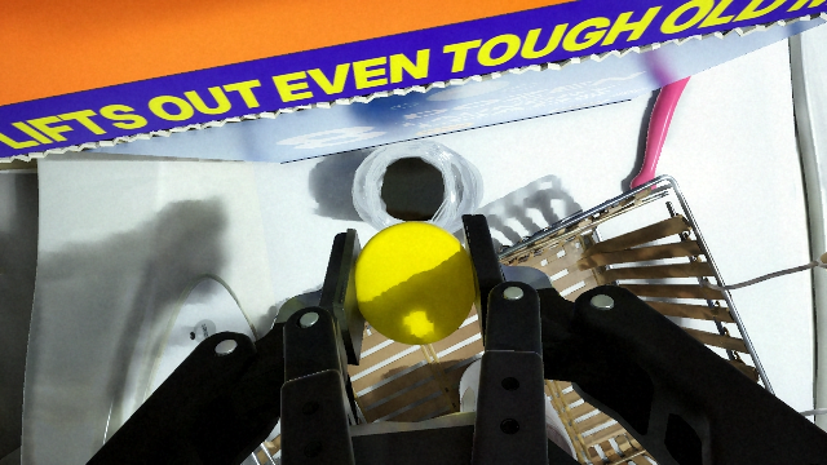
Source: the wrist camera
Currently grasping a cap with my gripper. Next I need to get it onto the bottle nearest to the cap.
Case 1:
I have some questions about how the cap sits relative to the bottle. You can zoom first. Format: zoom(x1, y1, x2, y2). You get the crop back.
zoom(250, 40, 630, 420)
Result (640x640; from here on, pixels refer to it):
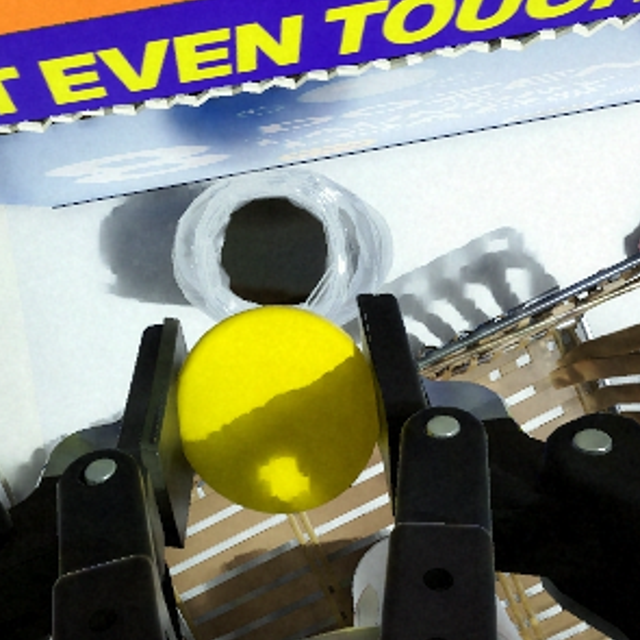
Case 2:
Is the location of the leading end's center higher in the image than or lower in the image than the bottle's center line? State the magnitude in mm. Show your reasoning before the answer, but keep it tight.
Leading end at [280, 401], bottle at [268, 254]
Gap along the axis ≈ 29.0 mm
Pushed straight on, it lands at [285, 375]
Its miss has a component of 121.3 px down in the image
Scale that way ≈ 4.63 px/mm
Offset = 121.3 / 4.63 = 26.2 mm
Final answer: lower, 26.2 mm
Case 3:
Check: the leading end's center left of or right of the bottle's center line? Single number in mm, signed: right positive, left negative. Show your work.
Leading end at [280, 401], bottle at [268, 254]
Gap along the axis ≈ 29.0 mm
Pushed straight on, it lands at [285, 375]
Its miss has a component of 16.5 px right
Scale that way ≈ 4.63 px/mm
Offset = 16.5 / 4.63 = 3.6 mm
Final answer: 3.6
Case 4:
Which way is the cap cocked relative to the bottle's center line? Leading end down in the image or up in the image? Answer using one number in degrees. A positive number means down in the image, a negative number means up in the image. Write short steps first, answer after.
Leading end at [280, 401]
10 mm back along its center line: [277, 406]
If it were straight, that would be at [278, 412]
The difference has a component of 6.3 px up in the image
At about 5.71 px/mm, that's 6.3 / 5.71 = 1.1 mm
Its rear end leans asin(1.1 / 10) = 6° that way, so its leading end points down in the image
Final answer: 6
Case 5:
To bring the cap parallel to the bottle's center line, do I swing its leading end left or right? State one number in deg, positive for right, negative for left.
-1
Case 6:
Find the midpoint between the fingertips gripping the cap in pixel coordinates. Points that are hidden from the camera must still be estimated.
[275, 353]
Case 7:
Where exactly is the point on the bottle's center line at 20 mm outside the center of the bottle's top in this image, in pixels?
[263, 256]
